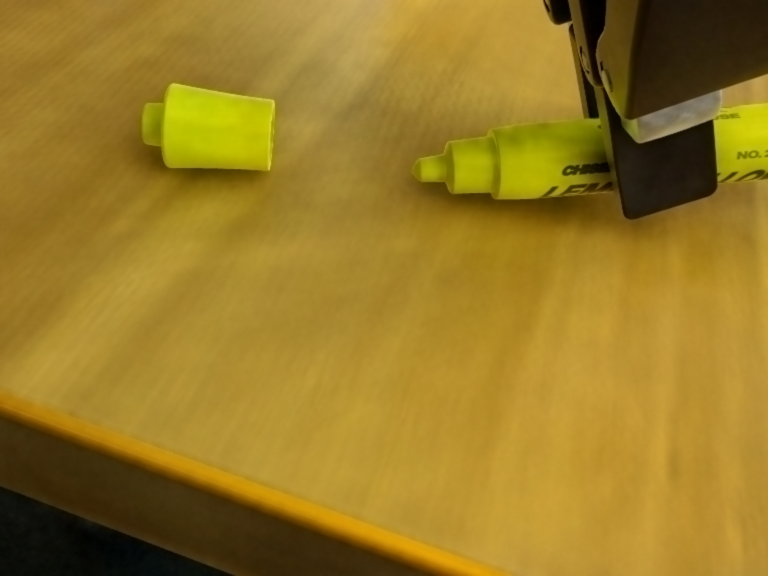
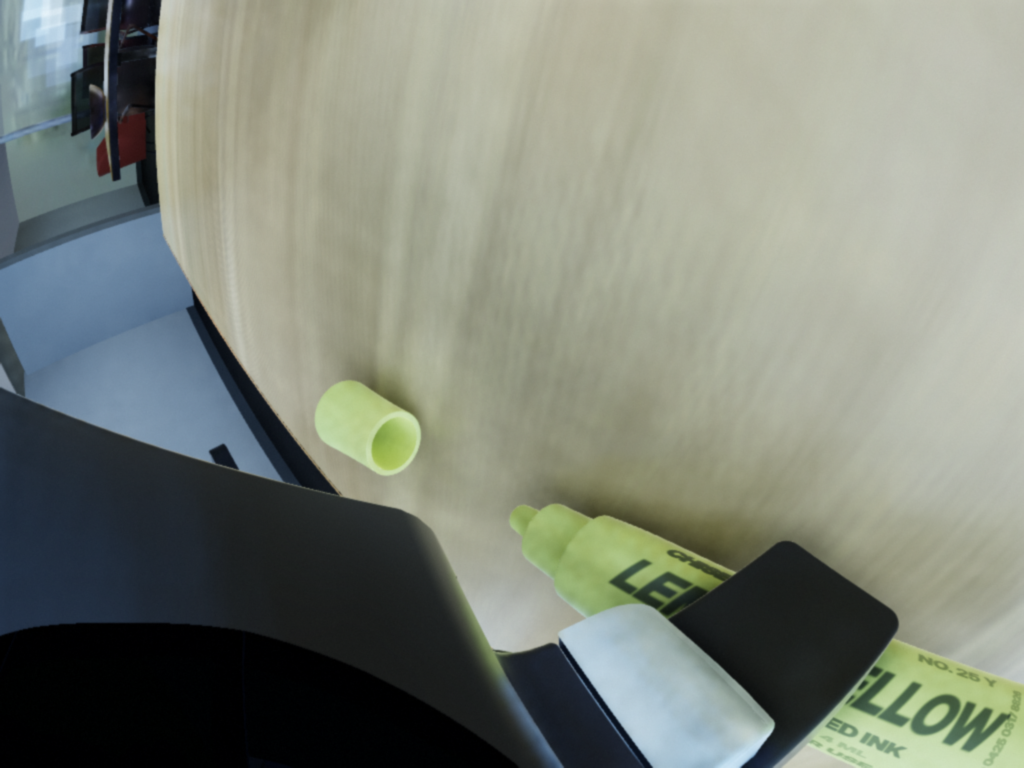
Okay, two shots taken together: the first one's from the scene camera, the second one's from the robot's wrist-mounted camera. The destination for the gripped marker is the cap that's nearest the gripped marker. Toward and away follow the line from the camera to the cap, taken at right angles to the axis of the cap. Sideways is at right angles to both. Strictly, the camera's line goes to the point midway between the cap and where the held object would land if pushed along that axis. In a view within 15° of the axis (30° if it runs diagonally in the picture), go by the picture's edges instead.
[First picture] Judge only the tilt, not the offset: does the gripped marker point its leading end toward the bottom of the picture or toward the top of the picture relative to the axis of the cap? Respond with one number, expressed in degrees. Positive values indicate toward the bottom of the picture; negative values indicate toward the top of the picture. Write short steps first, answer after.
Leading end at (410, 170)
50 mm back along its center line: (622, 153)
If it were straight, that would be at (618, 190)
The difference has a component of 37.0 px toward the top of the picture
At about 4.31 px/mm, that's 37.0 / 4.31 = 8.6 mm
Its back end leans asin(8.6 / 50) = 10° that way, so its leading end points toward the bottom of the picture
So: 10
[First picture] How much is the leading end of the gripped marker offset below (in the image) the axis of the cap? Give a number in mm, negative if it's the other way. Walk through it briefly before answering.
Leading end at (410, 170), cap at (271, 135)
Gap along the axis ≈ 32.3 mm
Pushed straight in, it lands at (269, 157)
Its miss has a component of 22.1 px toward the bottom of the picture
Scale that way ≈ 4.46 px/mm
Offset = 22.1 / 4.46 = 5.0 mm
So: 5.0
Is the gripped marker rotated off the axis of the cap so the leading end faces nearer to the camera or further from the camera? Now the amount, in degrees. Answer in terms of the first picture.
1 deg further
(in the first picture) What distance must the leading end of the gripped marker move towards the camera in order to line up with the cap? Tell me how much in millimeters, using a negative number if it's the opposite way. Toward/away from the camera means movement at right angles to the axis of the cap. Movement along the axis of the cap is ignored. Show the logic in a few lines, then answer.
The first picture: leading end at (410, 170), cap at (271, 135)
The second picture: leading end at (512, 512), cap at (394, 444)
Let g be the gap along the axis, d the offset away from the first picture's camera, and s the offset downward in the first picture
s ≈ 5.0 mm
In the first picture it looks 32.2 mm out along the axis: 1.0 g + 0.05 d = 32.2
In the second picture it looks 0.6 mm across the axis (down is positive): -0.95 d - 0.3 s = 0.6
Solving: g = 32.3 mm, d = -2.2 mm
So: -2.2
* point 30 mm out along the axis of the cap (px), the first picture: (401, 148)
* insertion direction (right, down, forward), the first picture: [-0.99, -0.08, -0.10]
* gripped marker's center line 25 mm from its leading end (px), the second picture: (613, 573)
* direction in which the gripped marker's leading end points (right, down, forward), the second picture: [-0.66, -0.23, 0.71]
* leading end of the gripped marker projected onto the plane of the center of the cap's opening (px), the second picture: (407, 454)
